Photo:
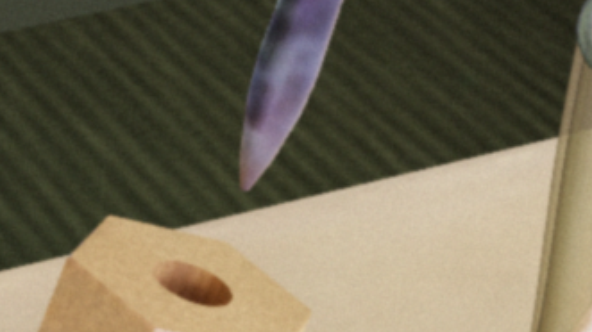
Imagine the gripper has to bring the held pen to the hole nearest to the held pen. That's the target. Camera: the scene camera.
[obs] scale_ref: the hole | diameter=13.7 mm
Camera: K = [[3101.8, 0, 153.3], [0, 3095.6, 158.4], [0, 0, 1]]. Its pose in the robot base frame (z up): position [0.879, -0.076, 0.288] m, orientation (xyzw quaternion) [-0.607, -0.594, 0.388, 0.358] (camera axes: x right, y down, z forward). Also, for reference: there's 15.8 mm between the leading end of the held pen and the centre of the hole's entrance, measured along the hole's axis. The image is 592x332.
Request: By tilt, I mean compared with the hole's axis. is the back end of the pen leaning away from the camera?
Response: no
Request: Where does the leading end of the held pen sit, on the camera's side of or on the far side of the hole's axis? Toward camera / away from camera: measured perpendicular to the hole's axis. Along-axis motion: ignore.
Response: Far side
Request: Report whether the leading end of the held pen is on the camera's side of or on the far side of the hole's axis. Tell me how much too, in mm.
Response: 6.2 mm to the far side
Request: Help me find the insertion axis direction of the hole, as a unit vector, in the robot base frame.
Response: [0.05, -0.38, -0.92]
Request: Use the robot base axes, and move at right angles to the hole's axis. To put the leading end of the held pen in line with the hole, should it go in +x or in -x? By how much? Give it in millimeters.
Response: 5.8 mm +x
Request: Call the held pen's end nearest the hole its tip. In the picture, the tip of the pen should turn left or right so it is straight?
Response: left
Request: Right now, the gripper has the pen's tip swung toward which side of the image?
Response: Right
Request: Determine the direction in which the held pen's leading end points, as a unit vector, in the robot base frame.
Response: [-0.06, -0.32, -0.95]
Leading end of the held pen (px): (244, 188)
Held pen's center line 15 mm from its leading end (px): (272, 108)
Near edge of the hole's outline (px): (185, 299)
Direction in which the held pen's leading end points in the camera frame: [-0.28, 0.83, 0.48]
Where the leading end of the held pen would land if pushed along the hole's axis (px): (209, 273)
